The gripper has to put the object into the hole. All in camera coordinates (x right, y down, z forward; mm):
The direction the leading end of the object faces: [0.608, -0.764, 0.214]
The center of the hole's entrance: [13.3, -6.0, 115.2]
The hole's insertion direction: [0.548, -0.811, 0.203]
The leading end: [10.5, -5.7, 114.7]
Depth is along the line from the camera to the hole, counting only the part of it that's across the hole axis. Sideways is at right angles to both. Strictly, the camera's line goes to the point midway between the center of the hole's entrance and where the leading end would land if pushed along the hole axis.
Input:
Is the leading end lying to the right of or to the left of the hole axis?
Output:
left

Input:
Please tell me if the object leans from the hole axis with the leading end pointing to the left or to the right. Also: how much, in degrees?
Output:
right, 4.3°

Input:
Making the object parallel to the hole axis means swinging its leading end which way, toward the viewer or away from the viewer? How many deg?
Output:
toward, 1.0°

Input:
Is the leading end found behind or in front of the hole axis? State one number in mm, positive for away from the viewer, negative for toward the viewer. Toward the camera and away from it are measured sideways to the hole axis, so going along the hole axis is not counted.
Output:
-0.2
